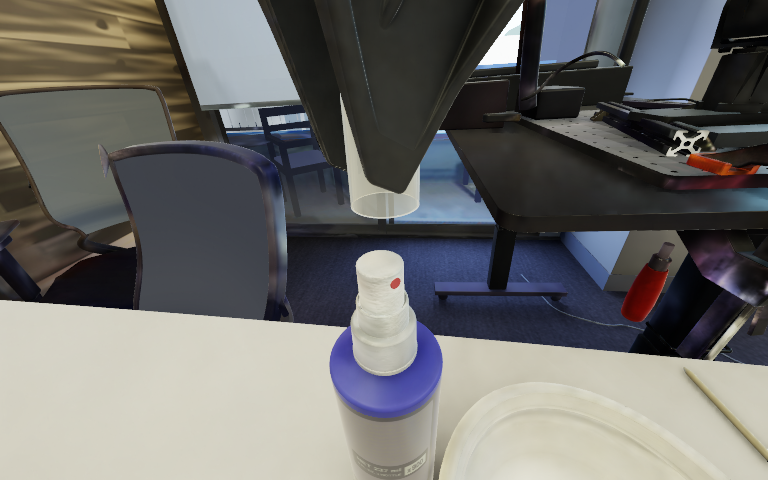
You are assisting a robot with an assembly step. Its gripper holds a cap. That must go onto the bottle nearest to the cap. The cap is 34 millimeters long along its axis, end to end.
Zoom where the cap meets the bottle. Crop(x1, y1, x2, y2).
crop(320, 170, 440, 290)
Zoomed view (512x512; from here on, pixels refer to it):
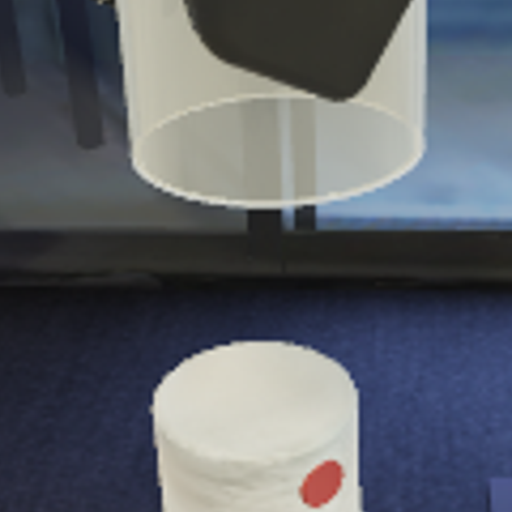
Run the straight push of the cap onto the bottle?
No. Shift the cap 3.1 mm left and 1.4 mm towards the camera. Then slide it straight on.
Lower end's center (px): (277, 145)
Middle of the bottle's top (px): (254, 392)
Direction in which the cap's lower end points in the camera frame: [0.04, 0.87, 0.50]
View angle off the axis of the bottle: 56°
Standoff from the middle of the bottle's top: 21.6 mm
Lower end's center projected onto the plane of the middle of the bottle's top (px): (290, 380)
